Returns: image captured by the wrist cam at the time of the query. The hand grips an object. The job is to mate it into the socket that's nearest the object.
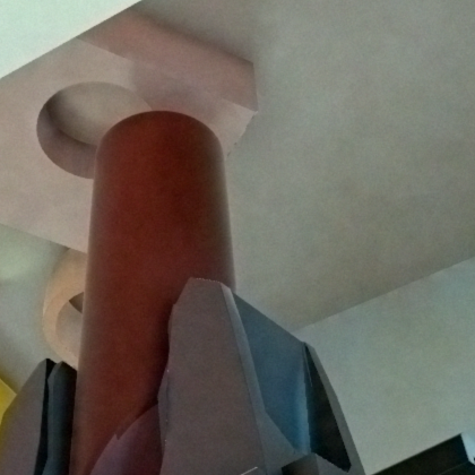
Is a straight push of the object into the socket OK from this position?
No. Tilt the object's tail end 2 degrees left and 4 degrees to the near side, pivoting on its leading end. Shift the object 14 mm left and 9 mm to the far side. Then slide it straight in.

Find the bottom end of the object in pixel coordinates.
(159, 158)

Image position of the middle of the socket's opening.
(97, 132)

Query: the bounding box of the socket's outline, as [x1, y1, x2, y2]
[36, 81, 158, 179]

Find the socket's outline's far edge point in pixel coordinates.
(94, 179)

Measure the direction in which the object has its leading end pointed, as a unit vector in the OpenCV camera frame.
[-0.03, -0.56, 0.83]

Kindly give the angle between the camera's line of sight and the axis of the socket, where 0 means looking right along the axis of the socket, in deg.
37 degrees

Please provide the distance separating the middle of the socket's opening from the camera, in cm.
20.9 cm

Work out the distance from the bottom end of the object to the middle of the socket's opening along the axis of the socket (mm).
19 mm

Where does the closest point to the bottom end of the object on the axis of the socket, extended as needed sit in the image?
(90, 185)

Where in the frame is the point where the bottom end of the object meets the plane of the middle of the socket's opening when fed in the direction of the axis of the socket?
(162, 106)

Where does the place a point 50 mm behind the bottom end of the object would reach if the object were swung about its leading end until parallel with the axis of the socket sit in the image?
(151, 354)
